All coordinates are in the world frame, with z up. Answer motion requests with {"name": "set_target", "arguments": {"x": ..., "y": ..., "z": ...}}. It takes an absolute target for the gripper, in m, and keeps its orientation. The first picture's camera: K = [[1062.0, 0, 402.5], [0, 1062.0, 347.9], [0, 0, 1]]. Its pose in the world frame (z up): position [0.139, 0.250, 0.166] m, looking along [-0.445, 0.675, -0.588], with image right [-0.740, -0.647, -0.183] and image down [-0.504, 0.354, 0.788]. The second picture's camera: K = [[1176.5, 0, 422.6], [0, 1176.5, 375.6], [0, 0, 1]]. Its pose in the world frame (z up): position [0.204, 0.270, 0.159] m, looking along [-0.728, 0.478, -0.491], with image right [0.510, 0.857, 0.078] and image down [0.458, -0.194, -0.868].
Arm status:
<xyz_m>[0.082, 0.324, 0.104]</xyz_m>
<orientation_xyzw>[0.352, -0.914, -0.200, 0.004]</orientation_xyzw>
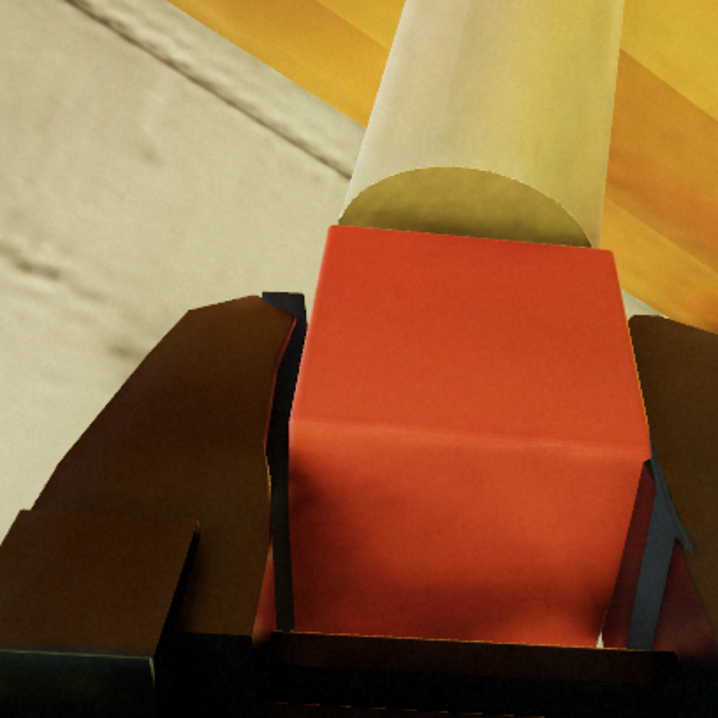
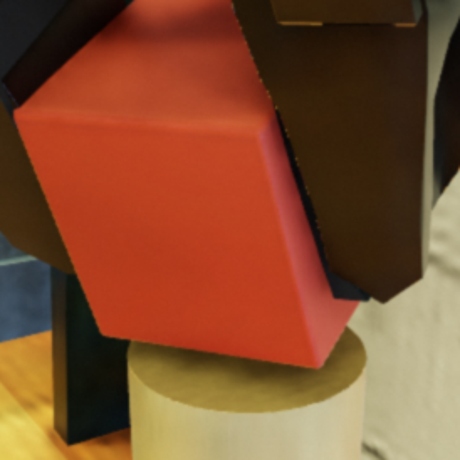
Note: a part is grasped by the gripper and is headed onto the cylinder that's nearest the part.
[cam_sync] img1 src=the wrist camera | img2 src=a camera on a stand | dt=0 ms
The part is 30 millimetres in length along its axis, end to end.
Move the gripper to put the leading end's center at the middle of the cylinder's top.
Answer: {"name": "set_target", "arguments": {"x": 0.086, "y": 0.321, "z": 0.096}}
